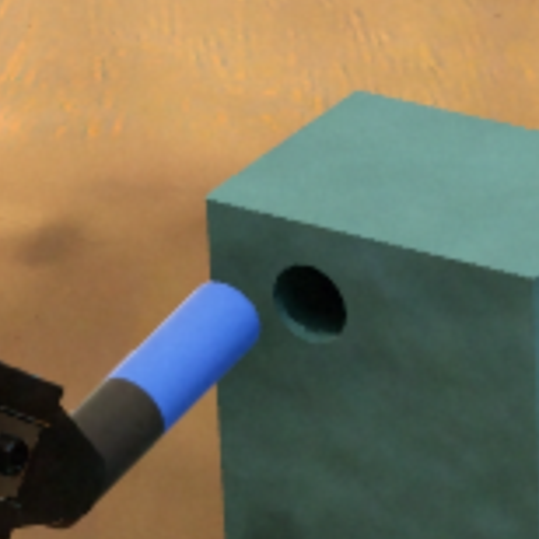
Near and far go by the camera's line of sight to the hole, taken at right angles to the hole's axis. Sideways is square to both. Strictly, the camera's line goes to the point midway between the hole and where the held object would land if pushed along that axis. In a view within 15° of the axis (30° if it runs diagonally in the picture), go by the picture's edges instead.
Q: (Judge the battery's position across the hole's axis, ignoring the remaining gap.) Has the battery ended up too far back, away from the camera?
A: Yes
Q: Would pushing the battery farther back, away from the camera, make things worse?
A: Yes
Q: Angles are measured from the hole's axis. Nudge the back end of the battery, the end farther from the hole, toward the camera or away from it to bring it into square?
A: Toward the camera
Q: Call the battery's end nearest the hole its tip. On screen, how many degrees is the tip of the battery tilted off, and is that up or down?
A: 7°, up
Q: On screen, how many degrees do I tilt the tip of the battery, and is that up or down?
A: 7°, down
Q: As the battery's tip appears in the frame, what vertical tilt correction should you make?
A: Tip tilted down
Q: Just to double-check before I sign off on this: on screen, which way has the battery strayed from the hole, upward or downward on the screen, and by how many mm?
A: Upward, 5.4 mm
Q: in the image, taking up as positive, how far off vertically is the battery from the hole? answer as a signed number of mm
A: +5.4 mm
